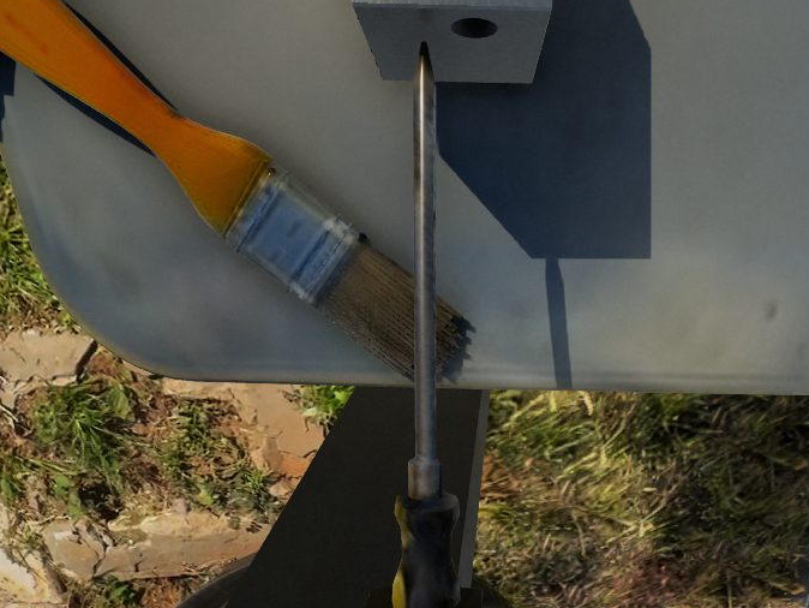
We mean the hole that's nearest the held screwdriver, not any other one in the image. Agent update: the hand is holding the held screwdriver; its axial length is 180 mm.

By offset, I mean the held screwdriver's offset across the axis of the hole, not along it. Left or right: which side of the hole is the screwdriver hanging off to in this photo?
left

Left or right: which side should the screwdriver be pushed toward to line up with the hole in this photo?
right

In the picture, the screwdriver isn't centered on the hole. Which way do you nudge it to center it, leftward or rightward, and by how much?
Rightward, 9.8 mm

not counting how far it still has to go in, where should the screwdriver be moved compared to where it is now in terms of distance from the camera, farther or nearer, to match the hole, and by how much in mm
nearer, 2.1 mm

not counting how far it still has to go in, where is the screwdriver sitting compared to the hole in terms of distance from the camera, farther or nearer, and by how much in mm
farther, 2.1 mm

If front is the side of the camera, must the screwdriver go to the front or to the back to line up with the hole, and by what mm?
To the front, 2.1 mm.
